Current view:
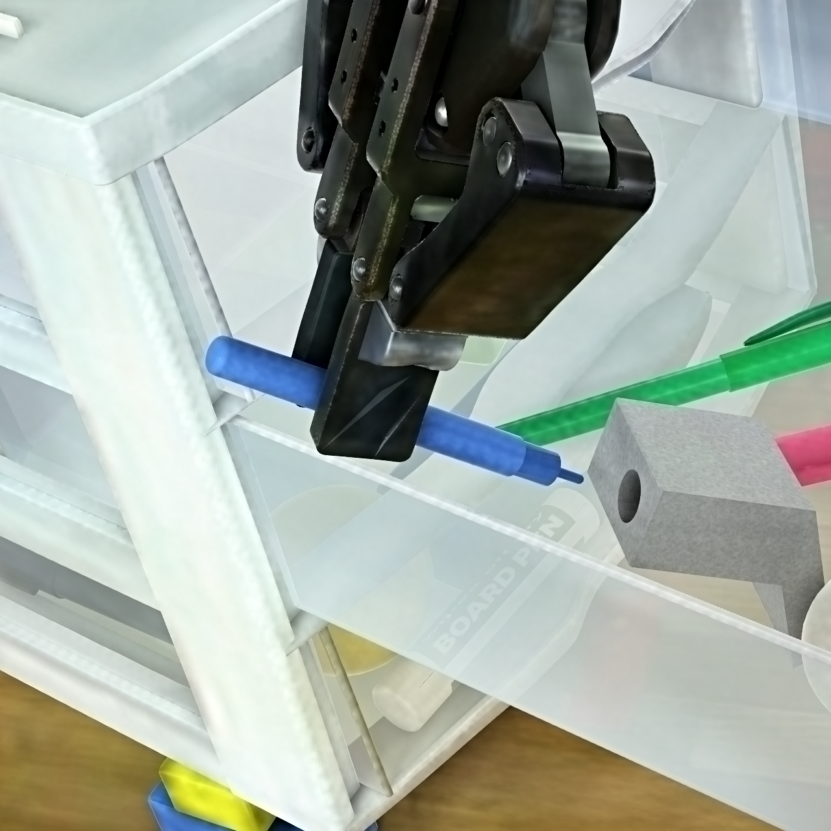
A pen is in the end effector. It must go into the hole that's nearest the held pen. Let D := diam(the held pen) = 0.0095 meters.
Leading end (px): (582, 480)
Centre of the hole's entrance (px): (629, 496)
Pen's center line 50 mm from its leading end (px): (404, 418)
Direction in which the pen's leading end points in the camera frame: [0.82, 0.28, 0.51]
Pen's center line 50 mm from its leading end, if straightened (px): (376, 452)
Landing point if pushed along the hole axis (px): (633, 487)
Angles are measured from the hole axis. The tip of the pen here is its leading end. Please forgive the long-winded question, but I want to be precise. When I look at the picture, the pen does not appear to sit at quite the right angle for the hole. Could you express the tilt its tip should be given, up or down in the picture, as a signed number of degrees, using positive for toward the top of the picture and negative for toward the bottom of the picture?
+9°
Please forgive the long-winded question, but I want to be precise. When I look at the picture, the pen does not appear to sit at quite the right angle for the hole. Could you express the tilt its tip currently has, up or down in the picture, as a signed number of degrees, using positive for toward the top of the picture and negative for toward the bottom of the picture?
-9°
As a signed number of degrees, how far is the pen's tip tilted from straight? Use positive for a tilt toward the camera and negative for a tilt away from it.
-13°
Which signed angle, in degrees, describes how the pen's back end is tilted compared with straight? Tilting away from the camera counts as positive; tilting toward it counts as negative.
-13°
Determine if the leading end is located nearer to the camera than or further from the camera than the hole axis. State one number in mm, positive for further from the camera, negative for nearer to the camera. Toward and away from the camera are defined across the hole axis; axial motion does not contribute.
-2
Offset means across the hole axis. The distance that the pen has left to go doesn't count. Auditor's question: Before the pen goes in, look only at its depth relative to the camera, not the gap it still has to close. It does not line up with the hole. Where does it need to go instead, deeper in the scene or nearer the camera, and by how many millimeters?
Deeper in the scene, 2 mm
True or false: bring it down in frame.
True
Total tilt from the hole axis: 16 deg
